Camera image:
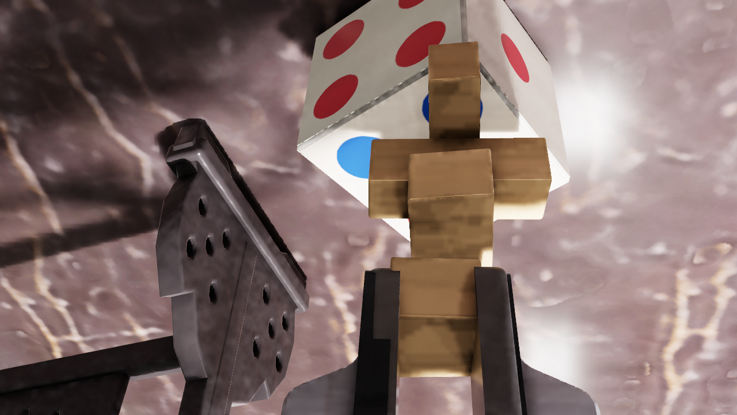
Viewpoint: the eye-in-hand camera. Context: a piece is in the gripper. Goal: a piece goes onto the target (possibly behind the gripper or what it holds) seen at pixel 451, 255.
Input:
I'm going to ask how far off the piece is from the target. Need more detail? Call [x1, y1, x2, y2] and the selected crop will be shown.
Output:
[280, 130, 550, 400]
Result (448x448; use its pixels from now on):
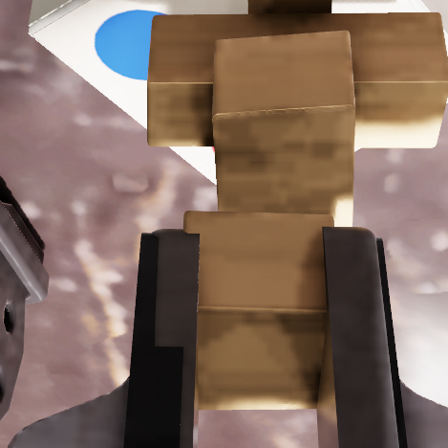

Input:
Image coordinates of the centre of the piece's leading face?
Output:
(260, 262)

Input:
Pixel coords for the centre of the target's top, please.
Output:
(284, 208)

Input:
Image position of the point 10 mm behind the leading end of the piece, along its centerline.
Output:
(262, 328)

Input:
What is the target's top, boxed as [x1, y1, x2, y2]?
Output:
[212, 107, 355, 295]

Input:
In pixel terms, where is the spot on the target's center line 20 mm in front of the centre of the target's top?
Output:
(287, 330)

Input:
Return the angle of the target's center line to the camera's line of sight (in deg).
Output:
48.0 degrees

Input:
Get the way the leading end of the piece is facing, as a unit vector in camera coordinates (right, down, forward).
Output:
[0.04, -0.71, 0.71]

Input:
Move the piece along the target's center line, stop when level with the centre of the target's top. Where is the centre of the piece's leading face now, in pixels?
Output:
(260, 181)

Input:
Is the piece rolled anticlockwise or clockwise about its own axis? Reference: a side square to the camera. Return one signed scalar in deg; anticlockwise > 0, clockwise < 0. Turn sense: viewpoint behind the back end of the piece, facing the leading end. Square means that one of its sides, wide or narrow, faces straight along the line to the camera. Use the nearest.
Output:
1.0

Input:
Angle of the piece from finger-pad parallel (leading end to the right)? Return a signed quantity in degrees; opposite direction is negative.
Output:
-0.3

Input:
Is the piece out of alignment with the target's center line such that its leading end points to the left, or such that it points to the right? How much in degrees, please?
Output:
Left, 0.5 degrees

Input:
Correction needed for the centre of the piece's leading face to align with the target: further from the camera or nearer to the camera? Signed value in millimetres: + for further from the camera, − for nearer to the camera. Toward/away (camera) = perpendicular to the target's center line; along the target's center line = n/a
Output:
5.4

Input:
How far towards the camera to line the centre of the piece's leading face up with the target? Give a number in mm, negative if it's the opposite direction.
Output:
-5.4

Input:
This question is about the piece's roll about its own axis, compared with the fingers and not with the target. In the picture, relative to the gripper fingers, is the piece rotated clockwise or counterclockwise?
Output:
It's rotated counterclockwise.

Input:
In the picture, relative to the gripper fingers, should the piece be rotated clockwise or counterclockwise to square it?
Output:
It should be rotated clockwise.

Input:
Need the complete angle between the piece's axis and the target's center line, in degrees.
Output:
0.6 degrees
